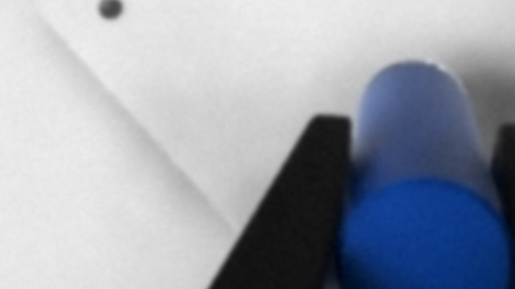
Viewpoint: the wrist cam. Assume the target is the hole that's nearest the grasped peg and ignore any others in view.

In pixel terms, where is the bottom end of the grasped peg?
[414, 116]
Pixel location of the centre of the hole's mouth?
[415, 115]
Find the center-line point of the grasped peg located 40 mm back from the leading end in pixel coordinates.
[422, 225]
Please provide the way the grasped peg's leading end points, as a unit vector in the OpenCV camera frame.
[0.01, -0.16, 0.99]
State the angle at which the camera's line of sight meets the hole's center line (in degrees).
3°
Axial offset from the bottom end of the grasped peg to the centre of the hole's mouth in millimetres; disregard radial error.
Unclear when looking along the axis: roughly 6 to 21 mm. A look from the side would settle it.
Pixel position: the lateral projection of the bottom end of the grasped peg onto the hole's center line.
[416, 119]
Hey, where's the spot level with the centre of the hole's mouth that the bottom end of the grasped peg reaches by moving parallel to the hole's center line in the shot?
[413, 112]
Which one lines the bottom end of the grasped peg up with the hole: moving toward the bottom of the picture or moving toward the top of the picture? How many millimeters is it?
down, 0.5 mm
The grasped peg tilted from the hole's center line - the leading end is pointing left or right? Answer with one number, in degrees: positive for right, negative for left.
0
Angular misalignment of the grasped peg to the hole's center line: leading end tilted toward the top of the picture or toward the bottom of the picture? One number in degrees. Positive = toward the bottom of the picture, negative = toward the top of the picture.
-12
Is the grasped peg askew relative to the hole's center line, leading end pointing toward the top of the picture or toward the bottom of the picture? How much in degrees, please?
up, 12°
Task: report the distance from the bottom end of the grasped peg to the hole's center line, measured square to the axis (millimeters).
0.5 mm
